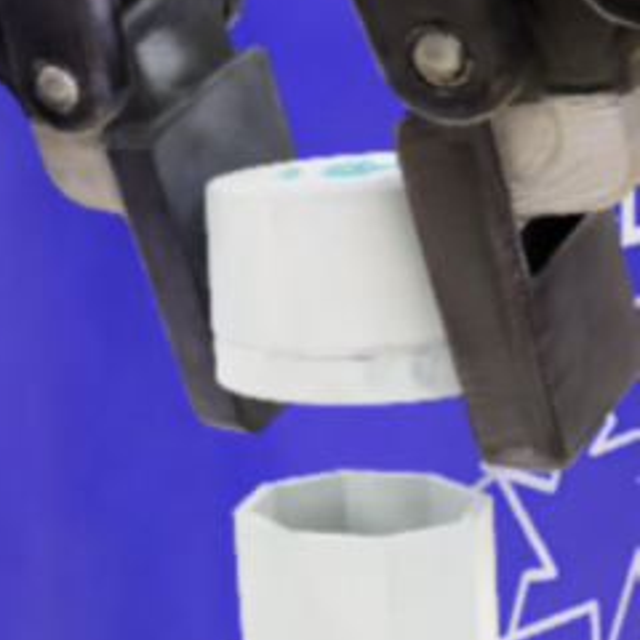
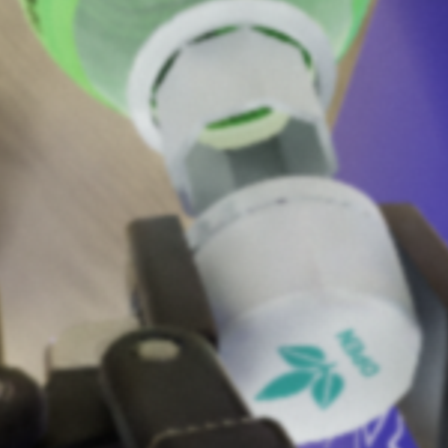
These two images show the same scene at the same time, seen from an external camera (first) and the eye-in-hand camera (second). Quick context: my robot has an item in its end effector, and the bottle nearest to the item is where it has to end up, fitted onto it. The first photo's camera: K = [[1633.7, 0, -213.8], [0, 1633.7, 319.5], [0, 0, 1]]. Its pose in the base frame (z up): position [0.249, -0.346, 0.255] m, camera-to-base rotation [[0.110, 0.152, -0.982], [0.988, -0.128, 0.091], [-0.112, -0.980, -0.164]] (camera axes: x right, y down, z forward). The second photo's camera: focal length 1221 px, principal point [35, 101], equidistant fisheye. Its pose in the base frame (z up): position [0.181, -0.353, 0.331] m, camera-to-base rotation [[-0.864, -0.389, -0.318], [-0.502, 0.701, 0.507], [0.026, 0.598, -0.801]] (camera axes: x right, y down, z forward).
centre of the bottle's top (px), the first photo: [361, 503]
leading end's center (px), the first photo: [368, 371]
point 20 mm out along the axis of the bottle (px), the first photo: [350, 306]
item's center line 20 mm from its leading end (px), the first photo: [356, 175]
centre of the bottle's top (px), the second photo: [254, 168]
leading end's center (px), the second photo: [280, 258]
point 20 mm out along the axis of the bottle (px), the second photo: [279, 270]
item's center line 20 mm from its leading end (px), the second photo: [309, 370]
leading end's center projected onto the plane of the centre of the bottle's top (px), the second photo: [265, 199]
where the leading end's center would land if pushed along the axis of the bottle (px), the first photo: [374, 486]

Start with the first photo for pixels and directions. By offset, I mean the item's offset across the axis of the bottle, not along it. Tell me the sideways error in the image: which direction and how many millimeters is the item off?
Right, 1.3 mm

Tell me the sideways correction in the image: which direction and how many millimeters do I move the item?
Left, 1.3 mm

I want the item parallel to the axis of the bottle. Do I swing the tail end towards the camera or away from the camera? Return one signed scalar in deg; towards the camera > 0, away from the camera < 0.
0

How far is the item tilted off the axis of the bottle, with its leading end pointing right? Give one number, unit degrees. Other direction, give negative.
0

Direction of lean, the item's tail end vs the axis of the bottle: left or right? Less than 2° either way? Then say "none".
none

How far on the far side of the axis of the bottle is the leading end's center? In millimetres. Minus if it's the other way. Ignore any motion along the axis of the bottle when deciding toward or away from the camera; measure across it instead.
+6.0

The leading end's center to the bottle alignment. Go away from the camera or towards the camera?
towards

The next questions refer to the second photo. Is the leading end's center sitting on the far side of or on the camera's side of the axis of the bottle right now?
far side

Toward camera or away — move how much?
6.1 mm toward the camera.
